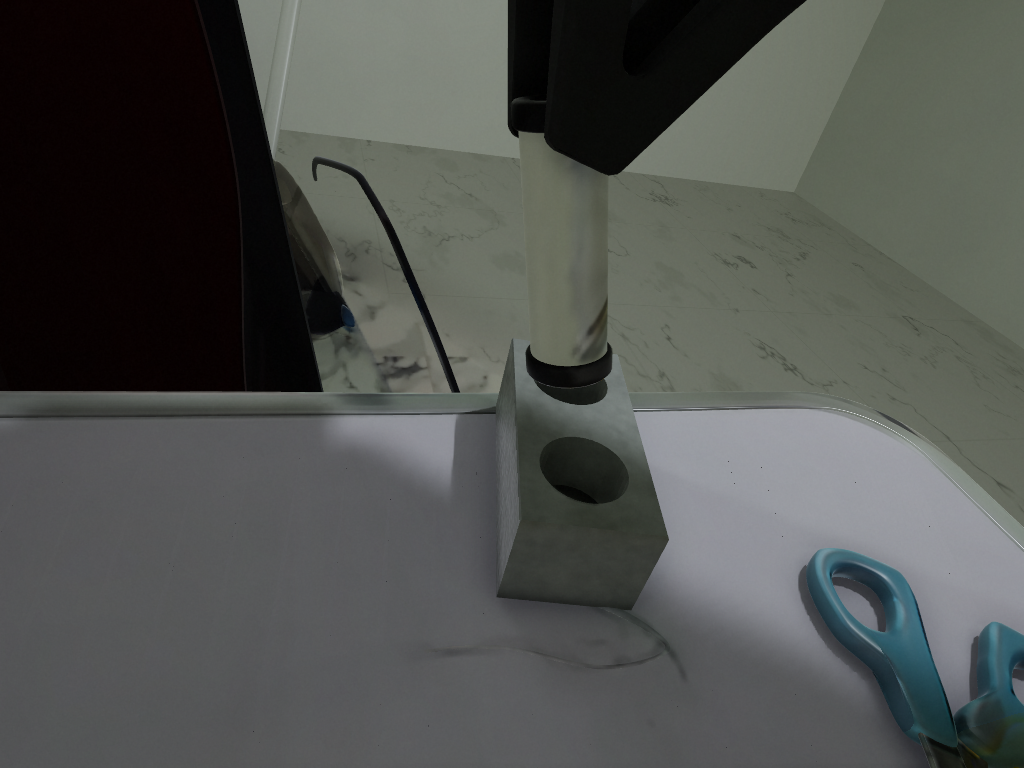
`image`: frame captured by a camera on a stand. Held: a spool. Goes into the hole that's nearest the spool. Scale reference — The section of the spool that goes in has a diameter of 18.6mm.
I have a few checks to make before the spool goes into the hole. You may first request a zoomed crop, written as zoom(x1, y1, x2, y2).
zoom(260, 100, 740, 580)
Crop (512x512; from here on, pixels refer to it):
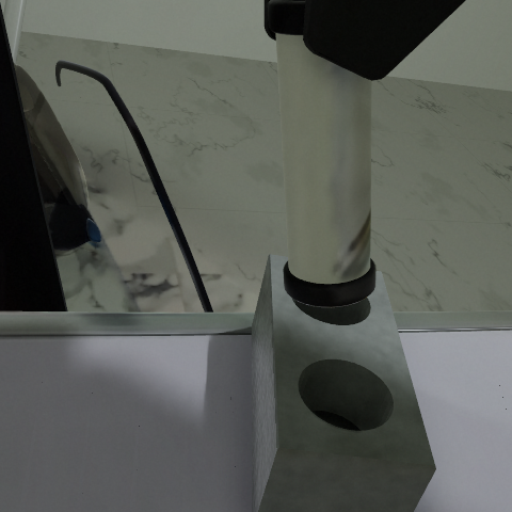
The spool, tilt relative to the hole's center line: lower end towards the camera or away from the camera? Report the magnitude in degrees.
3 degrees towards
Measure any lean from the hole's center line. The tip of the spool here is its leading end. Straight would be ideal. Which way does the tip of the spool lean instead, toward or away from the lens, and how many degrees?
Toward the lens, 3°
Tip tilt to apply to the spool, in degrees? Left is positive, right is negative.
+16°
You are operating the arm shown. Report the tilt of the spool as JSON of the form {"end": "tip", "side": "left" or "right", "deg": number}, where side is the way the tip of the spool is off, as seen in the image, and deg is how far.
{"end": "tip", "side": "right", "deg": 16}
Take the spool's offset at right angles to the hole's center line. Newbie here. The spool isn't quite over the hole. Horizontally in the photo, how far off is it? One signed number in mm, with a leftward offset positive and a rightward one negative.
+11 mm
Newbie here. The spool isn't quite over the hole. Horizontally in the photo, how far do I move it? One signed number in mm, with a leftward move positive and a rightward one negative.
-11 mm
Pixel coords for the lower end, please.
(329, 286)
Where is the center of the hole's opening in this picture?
(345, 392)
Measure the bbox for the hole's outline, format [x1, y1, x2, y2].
[297, 359, 393, 430]
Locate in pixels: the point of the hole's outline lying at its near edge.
(336, 426)
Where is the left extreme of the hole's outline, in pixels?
(299, 376)
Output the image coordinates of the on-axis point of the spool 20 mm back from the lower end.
(327, 192)
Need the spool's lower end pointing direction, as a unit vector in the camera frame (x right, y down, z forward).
[0.06, 0.87, 0.49]
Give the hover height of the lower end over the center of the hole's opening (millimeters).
28
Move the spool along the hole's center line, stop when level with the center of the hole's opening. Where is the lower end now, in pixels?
(299, 383)
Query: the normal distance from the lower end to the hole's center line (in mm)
11
